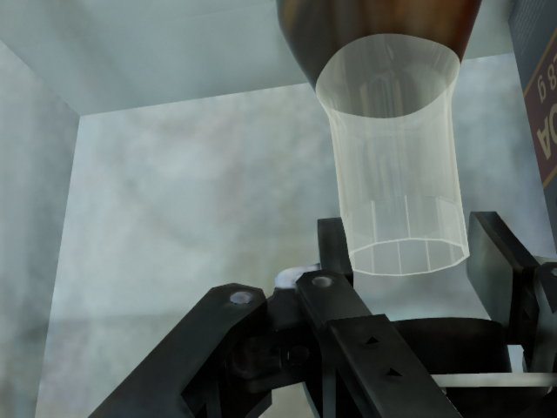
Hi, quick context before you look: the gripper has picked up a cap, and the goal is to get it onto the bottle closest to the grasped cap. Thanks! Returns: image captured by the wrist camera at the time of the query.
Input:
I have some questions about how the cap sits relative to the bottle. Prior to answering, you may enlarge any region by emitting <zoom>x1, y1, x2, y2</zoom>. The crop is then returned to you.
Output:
<zoom>290, 168, 540, 418</zoom>
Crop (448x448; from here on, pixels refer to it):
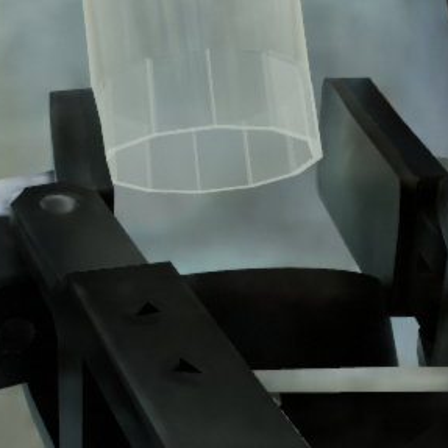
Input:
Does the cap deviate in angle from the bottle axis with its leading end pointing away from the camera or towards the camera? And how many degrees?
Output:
0°
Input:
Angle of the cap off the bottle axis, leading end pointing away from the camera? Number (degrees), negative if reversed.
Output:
0
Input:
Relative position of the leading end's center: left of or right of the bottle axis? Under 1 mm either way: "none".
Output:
Right
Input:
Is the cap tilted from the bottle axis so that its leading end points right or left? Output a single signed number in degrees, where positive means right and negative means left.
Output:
-1
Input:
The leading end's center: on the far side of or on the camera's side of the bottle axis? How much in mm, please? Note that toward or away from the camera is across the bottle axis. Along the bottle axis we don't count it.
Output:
2.7 mm to the camera's side
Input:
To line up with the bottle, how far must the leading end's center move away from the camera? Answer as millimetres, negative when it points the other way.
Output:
+2.7
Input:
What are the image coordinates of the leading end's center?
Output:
x=236, y=295
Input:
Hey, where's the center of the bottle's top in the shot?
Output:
x=206, y=162
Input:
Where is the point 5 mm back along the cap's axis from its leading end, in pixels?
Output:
x=240, y=329
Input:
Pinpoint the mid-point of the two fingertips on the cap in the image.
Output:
x=203, y=137
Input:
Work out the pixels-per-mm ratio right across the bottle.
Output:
6.5
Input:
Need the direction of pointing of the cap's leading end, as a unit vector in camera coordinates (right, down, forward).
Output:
[-0.02, -0.93, 0.38]
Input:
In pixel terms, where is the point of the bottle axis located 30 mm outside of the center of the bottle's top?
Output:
x=225, y=358
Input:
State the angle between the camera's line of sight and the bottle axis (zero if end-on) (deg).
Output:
73
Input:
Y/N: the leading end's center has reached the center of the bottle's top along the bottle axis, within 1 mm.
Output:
No
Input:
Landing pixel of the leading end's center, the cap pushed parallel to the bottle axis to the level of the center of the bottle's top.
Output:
x=222, y=156
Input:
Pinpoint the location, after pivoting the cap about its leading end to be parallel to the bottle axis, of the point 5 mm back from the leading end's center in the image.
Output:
x=240, y=329
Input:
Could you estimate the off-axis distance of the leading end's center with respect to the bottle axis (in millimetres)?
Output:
3.7
